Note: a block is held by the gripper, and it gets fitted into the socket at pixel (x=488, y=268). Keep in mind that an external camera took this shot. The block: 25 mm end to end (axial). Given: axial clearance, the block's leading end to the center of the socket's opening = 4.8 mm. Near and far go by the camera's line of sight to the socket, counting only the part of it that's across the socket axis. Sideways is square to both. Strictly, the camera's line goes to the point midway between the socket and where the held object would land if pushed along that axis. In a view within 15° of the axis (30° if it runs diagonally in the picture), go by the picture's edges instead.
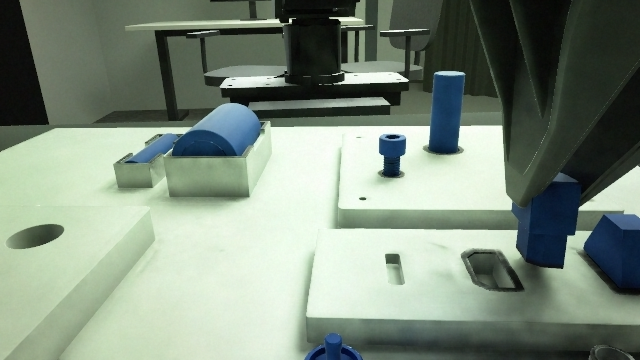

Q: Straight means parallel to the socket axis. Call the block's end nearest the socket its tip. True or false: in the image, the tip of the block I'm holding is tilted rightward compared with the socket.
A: True
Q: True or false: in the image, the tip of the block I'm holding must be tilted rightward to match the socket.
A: False
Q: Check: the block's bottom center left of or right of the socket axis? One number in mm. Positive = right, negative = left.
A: 12.4
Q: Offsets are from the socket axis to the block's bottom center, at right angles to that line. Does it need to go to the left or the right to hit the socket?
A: left
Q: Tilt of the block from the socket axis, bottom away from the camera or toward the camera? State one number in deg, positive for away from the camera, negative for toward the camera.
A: -9
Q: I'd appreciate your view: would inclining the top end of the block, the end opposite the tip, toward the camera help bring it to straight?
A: Yes
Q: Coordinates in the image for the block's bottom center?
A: [536, 255]
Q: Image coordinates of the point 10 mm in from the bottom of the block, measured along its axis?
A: [540, 223]
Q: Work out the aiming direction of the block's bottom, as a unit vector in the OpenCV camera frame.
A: [0.00, 0.98, 0.22]
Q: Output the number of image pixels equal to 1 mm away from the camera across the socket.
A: 1.7
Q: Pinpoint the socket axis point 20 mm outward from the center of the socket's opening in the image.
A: [497, 209]
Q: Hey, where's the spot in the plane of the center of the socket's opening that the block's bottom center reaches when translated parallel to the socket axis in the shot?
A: [534, 268]
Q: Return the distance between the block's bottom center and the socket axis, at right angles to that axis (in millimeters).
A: 13.6 mm
